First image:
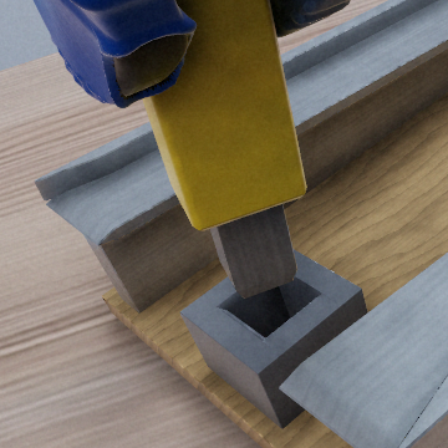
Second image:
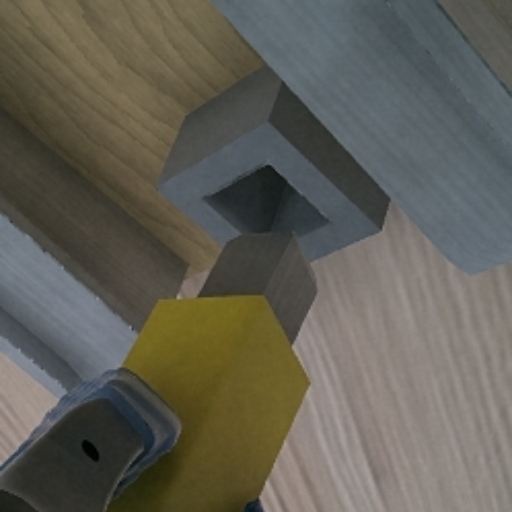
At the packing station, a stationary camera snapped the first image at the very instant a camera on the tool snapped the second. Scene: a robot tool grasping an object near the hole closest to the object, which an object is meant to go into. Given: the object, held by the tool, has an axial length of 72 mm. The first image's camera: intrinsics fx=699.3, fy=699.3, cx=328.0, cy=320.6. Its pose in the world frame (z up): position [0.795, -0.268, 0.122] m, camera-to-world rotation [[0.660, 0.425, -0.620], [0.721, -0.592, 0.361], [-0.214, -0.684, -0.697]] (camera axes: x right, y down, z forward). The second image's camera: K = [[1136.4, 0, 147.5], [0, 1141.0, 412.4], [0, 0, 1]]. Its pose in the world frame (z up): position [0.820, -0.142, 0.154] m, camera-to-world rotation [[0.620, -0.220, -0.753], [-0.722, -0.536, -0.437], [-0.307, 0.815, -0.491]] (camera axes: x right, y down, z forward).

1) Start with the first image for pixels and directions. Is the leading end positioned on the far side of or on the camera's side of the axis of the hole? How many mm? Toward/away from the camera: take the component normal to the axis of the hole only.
camera's side, 5.3 mm
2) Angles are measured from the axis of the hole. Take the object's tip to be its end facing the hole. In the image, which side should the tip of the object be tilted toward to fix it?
Right
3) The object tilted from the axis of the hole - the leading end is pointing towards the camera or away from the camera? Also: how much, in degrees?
towards, 4.6 degrees
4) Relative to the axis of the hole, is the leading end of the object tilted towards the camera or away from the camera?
towards
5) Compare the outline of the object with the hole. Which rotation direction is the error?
Clockwise
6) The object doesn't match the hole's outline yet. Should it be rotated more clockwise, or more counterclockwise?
It should be rotated more counterclockwise.
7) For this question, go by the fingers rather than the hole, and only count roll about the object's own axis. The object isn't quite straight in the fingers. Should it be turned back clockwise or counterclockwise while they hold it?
It should be turned back counterclockwise, 21.5 degrees.
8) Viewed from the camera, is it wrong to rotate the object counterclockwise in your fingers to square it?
No
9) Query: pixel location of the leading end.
(261, 277)
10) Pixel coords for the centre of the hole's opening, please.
(268, 300)
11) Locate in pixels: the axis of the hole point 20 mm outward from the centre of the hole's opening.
(239, 224)
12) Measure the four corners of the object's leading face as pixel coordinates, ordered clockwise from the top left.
(227, 273), (278, 254), (297, 282), (242, 302)
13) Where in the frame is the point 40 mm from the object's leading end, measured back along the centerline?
(205, 70)
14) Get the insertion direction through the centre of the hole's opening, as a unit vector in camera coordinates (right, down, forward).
[0.21, 0.68, 0.70]
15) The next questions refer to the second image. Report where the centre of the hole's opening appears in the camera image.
(265, 209)
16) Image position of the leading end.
(278, 254)
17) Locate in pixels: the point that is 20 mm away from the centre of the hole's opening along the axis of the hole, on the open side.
(233, 301)
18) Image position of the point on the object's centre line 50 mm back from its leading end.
(152, 503)
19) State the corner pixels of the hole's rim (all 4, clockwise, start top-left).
(204, 198), (266, 164), (328, 221), (264, 251)
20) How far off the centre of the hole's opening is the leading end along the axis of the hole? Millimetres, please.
10.5 mm
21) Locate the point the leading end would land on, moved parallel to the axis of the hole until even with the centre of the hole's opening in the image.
(294, 206)
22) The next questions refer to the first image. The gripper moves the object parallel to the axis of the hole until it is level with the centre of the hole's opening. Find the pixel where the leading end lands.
(276, 315)
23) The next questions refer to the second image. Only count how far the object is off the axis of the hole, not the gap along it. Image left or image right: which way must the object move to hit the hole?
Image left
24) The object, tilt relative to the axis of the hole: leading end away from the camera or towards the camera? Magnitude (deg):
away, 1.8 degrees
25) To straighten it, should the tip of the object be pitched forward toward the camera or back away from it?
The tip should be pitched forward toward the camera.
